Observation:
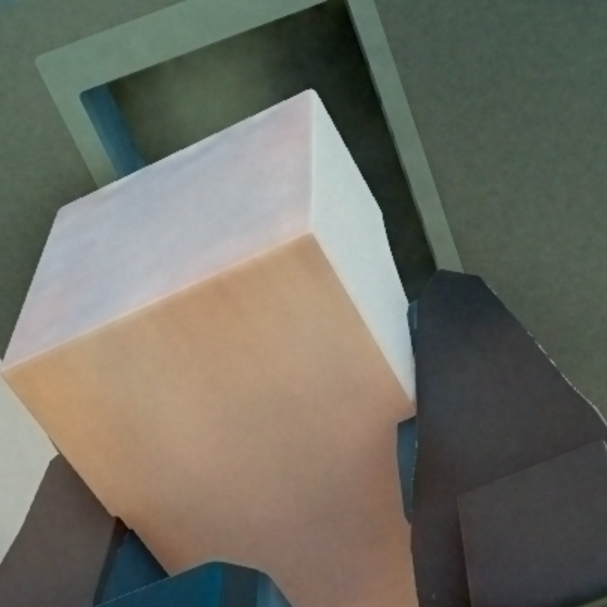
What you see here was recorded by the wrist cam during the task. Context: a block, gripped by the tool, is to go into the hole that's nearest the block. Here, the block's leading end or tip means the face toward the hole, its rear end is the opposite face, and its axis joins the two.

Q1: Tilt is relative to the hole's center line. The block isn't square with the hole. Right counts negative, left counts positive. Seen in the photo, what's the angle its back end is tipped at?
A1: 6°
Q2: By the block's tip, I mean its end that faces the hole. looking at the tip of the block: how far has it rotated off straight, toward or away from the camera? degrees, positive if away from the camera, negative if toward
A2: +2°
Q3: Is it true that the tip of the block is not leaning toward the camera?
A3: Yes
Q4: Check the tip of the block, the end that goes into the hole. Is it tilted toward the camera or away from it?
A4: Away from it
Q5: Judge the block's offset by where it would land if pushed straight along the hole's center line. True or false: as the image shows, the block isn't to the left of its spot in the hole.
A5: False
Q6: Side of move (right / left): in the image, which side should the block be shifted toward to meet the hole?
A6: Right
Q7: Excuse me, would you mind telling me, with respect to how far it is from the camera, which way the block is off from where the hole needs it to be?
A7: Too far from the camera
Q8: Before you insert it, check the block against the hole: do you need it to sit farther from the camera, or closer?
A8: Closer
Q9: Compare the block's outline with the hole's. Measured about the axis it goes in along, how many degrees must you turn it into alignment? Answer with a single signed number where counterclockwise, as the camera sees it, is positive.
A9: -8 degrees
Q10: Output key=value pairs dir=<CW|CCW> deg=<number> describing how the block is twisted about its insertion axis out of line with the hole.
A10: dir=CCW deg=8
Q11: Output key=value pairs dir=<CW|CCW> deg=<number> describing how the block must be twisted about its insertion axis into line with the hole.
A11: dir=CW deg=8
